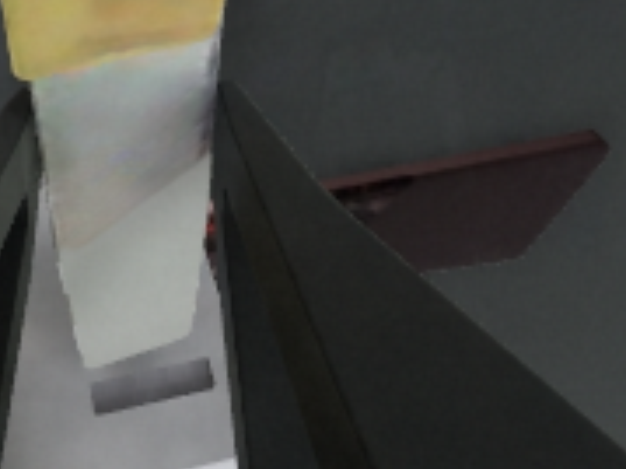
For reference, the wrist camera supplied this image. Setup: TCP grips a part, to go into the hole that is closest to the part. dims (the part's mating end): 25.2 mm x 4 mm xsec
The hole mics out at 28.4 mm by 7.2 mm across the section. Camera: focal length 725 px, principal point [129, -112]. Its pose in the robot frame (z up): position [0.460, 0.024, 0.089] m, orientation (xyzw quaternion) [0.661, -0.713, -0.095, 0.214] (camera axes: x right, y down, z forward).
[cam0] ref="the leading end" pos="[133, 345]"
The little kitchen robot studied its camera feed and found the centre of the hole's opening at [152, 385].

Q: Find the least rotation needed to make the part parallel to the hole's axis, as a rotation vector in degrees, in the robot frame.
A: [0, 14, 0]

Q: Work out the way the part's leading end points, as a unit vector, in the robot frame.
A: [-0.97, -0.02, -0.24]

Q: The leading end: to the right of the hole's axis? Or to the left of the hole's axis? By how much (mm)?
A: Left, 4 mm

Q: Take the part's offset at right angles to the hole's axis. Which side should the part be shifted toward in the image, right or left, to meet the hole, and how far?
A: Right, 4 mm

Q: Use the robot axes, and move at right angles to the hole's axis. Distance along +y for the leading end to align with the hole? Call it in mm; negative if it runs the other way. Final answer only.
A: -4

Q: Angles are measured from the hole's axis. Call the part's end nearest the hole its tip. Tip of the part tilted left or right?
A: Left

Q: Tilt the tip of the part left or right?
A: Right

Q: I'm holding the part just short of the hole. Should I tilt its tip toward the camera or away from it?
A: Toward the camera.

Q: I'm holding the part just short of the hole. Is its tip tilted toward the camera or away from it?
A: Away from the camera.

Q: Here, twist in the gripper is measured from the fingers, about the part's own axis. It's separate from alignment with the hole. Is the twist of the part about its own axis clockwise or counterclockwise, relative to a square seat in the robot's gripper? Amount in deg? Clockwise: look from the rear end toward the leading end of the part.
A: Counterclockwise, 17°
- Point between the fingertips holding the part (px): [126, 117]
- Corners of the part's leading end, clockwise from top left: [82, 351], [178, 321], [184, 340], [86, 371]
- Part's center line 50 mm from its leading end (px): [132, 240]
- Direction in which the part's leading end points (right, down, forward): [0.01, 0.77, 0.63]
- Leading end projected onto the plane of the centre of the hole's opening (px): [137, 386]
